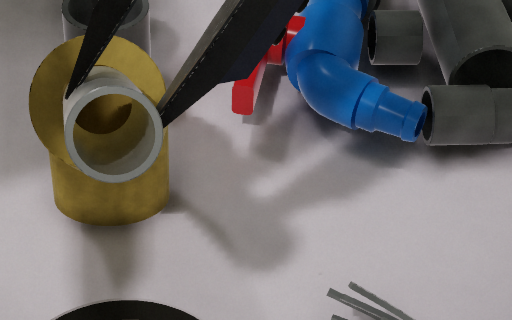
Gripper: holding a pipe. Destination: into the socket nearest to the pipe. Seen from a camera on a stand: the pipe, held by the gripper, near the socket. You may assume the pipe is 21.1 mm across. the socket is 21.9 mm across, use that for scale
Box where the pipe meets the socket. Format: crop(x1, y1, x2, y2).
crop(10, 0, 200, 190)
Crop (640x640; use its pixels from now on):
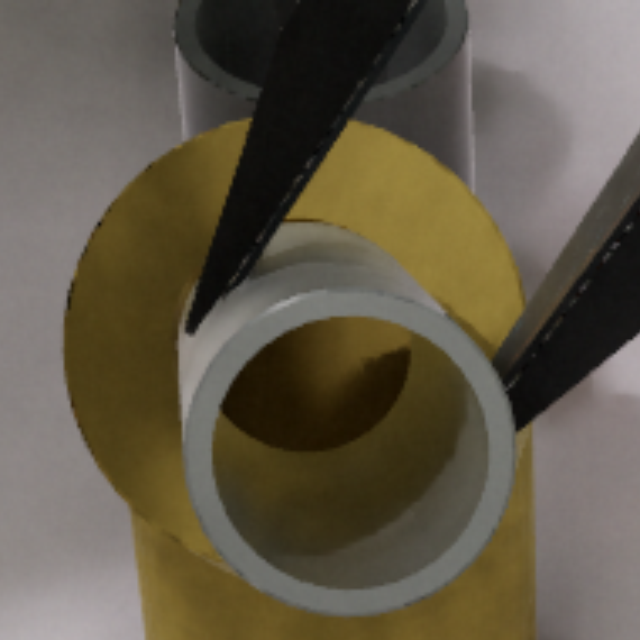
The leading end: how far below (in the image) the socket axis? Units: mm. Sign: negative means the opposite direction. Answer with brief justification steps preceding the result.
Leading end at [305, 348], socket at [297, 343]
Gap along the axis ≈ 12.6 mm
Pushed straight in, it lands at [314, 364]
Its miss has a component of 21.0 px toward the bottom of the picture
Scale that way ≈ 11.4 px/mm
Offset = 21.0 / 11.4 = 1.8 mm
So: 1.8
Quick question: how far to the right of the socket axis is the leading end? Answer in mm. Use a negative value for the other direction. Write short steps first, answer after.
Leading end at [305, 348], socket at [297, 343]
Gap along the axis ≈ 12.6 mm
Pushed straight in, it lands at [314, 364]
Its miss has a component of 17.8 px right
Scale that way ≈ 11.54 px/mm
Offset = 17.8 / 11.54 = 1.5 mm
So: 1.5
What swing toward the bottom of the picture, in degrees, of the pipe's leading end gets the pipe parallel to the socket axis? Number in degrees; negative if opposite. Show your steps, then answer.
Leading end at [305, 348]
50 mm back along its center line: [332, 408]
If it were straight, that would be at [261, 271]
The difference has a component of 134.8 px toward the bottom of the picture
At about 14.05 px/mm, that's 134.8 / 14.05 = 9.6 mm
Its tail end leans asin(9.6 / 50) = 11° that way, so its leading end points toward the top of the picture
So: 11
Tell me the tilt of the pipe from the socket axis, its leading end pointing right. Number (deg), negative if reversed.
-6
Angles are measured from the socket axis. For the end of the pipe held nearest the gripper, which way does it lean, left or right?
right
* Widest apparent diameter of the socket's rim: 254 px
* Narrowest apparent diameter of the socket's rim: 249 px
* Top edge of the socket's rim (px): [298, 217]
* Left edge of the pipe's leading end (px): [177, 348]
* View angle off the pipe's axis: 5 deg
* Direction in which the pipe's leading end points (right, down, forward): [-0.17, -0.14, 0.98]
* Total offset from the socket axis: 2.4 mm
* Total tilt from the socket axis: 12 deg
